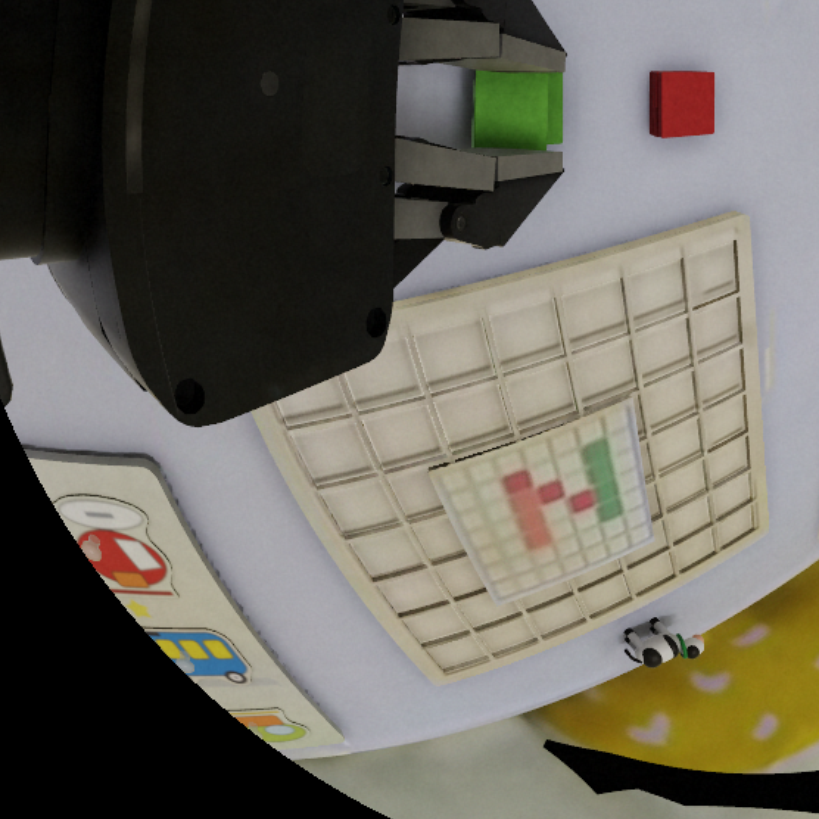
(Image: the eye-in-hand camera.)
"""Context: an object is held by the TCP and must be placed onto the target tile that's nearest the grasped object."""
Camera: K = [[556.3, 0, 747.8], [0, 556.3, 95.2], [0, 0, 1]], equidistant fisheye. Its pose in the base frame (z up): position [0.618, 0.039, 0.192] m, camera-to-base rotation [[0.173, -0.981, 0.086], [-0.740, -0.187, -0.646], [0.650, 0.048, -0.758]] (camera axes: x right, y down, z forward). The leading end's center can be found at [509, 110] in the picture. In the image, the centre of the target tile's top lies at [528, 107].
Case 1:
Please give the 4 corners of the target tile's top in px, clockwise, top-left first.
[492, 69], [563, 69], [563, 144], [492, 148]
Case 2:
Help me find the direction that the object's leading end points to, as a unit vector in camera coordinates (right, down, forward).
[-0.72, 0.03, 0.70]
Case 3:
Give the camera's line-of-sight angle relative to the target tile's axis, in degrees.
18 deg
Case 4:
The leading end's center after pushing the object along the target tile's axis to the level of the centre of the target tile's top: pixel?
[504, 109]
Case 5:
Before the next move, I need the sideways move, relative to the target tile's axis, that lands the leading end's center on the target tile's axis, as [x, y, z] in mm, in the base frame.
[2.0, -8.3, 0.0]
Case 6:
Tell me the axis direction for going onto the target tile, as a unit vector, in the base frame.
[0.00, 0.00, -1.00]
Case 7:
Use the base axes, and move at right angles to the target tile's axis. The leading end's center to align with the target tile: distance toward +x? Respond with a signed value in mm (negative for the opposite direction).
2.0
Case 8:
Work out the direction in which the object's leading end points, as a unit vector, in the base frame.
[-0.09, 0.07, -0.99]
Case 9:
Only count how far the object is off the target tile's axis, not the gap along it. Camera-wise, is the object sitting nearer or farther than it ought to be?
nearer
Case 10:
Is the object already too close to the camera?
Yes
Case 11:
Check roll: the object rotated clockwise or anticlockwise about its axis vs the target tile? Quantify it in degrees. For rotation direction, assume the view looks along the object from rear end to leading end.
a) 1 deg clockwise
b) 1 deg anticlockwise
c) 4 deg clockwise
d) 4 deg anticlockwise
c
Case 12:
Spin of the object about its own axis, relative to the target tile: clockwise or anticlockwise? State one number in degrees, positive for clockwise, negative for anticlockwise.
4
